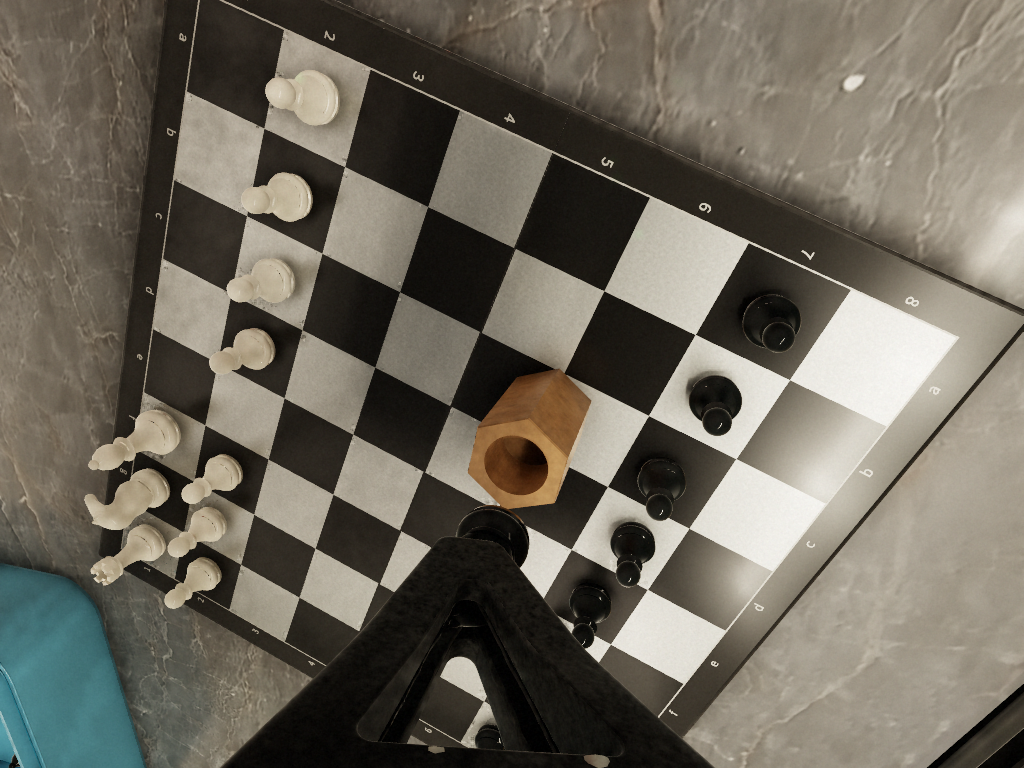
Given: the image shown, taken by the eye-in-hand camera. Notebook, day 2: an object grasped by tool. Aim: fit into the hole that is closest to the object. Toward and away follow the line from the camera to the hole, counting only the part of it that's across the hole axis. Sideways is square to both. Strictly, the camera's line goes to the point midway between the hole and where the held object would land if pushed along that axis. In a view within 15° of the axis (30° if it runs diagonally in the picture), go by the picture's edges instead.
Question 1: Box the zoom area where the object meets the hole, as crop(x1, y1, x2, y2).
crop(380, 390, 680, 690)
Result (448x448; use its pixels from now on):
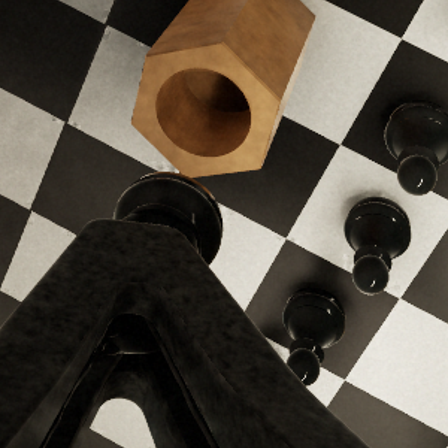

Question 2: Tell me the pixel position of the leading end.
(174, 214)

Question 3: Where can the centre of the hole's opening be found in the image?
(202, 113)

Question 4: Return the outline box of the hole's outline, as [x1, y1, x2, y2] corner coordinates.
[155, 68, 251, 157]

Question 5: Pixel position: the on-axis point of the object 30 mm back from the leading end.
(113, 337)

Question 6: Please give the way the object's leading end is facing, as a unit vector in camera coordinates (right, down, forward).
[0.26, -0.35, 0.90]

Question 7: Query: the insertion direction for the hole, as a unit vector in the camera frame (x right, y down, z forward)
[0.27, -0.34, 0.90]

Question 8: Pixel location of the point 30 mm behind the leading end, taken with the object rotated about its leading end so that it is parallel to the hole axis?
(111, 335)

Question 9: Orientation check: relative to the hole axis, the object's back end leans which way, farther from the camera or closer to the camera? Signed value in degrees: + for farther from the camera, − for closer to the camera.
0

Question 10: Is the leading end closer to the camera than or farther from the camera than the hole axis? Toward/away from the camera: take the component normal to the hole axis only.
farther

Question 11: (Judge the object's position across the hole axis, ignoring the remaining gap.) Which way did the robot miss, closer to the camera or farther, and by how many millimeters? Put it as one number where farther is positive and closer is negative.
+4.4 mm

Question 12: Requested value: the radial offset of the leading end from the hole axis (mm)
6.0 mm
